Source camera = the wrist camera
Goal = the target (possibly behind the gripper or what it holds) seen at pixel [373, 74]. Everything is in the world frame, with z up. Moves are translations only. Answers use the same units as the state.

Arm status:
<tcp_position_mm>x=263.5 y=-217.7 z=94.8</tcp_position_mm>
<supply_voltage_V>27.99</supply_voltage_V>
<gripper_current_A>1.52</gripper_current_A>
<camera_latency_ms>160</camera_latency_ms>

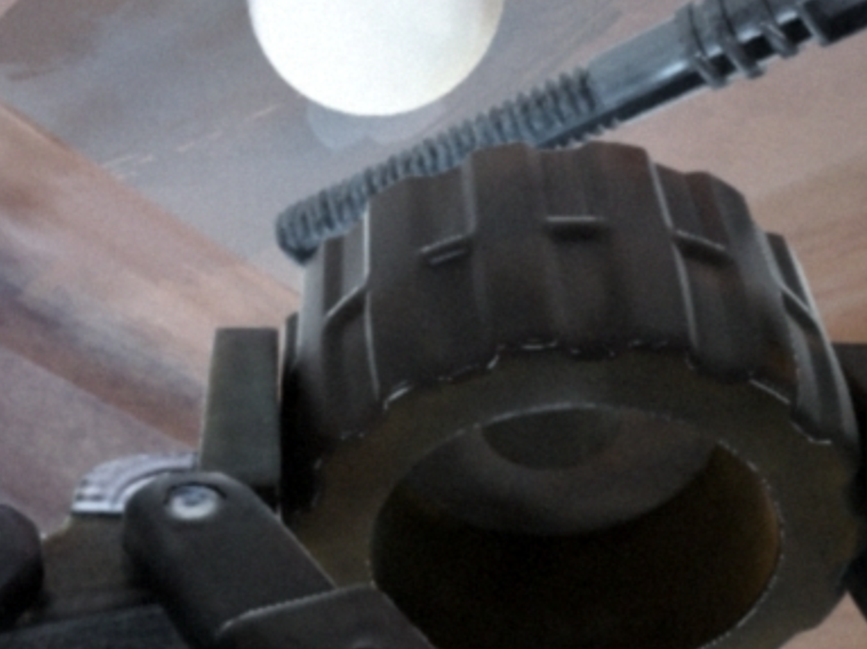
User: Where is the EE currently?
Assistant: x=263.5 y=-217.7 z=94.8
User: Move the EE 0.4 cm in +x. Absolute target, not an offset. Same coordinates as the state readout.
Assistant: x=267.5 y=-217.7 z=94.8
